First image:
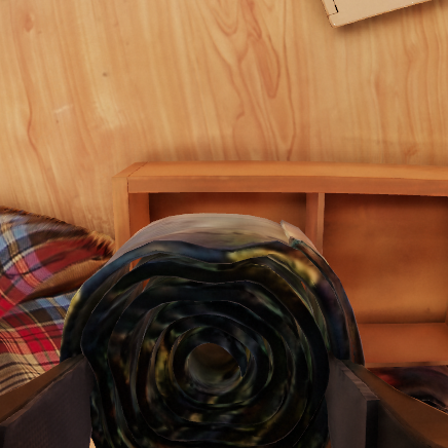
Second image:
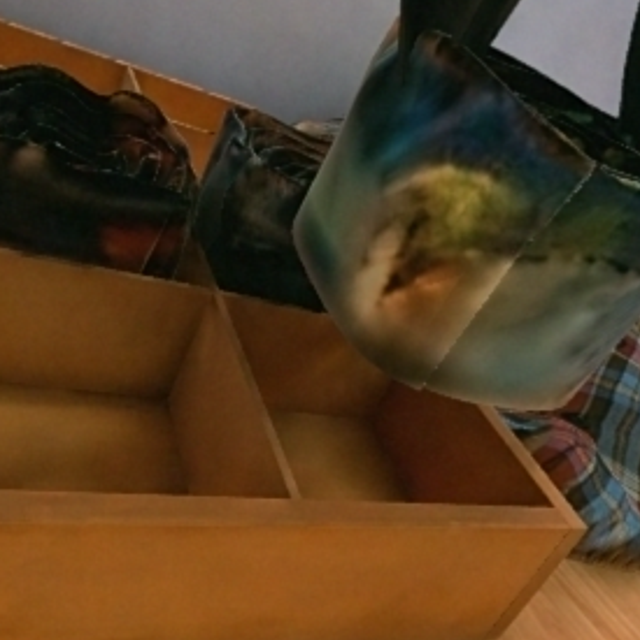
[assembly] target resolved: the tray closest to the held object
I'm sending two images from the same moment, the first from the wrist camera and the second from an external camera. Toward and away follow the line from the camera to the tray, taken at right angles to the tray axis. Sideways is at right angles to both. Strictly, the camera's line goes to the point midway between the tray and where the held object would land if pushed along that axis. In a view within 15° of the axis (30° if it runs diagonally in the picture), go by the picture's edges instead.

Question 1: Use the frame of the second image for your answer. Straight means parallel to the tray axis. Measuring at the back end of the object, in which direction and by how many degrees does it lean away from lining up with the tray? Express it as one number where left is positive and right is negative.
-3°
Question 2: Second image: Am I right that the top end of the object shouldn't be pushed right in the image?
Yes
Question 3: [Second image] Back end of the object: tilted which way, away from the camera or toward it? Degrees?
Toward the camera, 4°
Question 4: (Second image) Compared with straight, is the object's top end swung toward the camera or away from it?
The top end is swung toward the camera.
